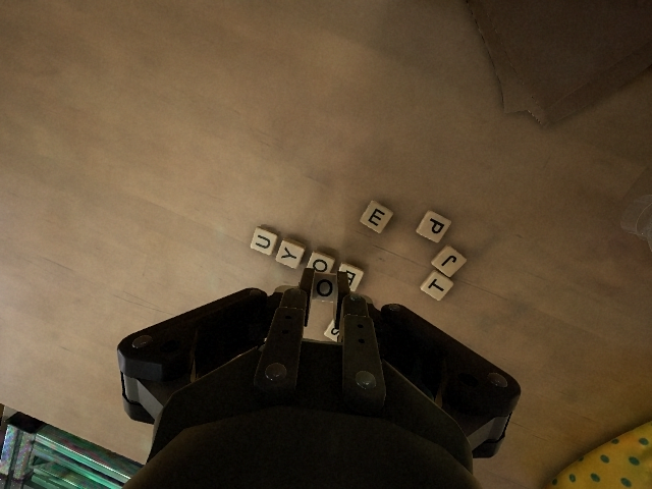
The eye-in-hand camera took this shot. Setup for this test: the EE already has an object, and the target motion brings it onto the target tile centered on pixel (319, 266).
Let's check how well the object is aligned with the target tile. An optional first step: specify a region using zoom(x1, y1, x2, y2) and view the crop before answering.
zoom(280, 220, 390, 330)
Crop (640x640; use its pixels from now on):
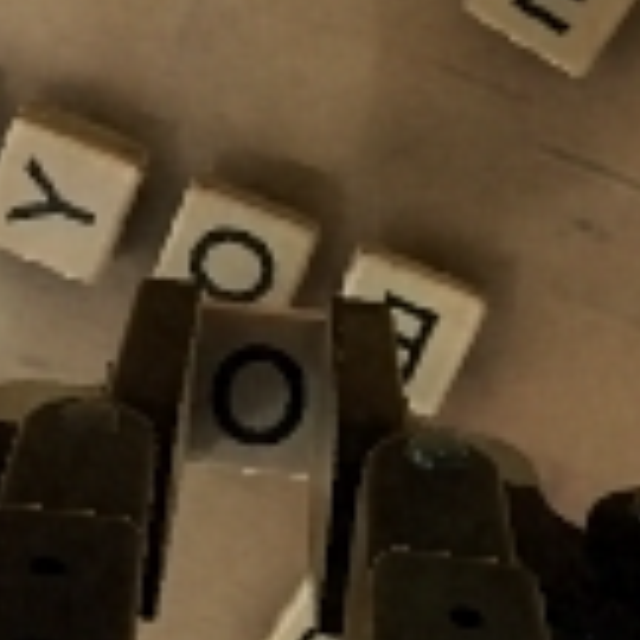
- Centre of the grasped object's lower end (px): (258, 383)
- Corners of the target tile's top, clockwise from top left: (190, 179), (321, 233), (269, 354), (141, 302)
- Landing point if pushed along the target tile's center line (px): (284, 291)

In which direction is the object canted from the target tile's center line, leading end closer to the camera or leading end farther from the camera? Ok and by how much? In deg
Hard to tell from this view: somewhere between 2° closer and 26° farther. I'd look again from closer, or from another side.

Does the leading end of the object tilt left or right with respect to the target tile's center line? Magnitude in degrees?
Can't tell exactly from this view: probably between 22° left and 6° right. I'd look again from closer, or from another side.

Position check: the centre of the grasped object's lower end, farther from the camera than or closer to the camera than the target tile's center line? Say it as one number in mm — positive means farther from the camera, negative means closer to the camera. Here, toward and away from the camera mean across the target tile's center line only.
0.7

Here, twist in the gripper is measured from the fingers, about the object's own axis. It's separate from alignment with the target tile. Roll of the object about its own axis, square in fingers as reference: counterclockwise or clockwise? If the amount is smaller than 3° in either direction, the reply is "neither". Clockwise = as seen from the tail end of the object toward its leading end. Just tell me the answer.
neither
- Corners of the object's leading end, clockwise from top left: (185, 295), (348, 313), (330, 471), (170, 452)
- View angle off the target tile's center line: 21°
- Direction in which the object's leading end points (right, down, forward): [0.05, -0.11, 0.99]
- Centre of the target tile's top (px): (230, 268)
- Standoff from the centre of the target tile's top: 31.0 mm

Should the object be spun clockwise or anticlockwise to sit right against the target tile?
clockwise

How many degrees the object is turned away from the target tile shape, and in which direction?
16° counterclockwise
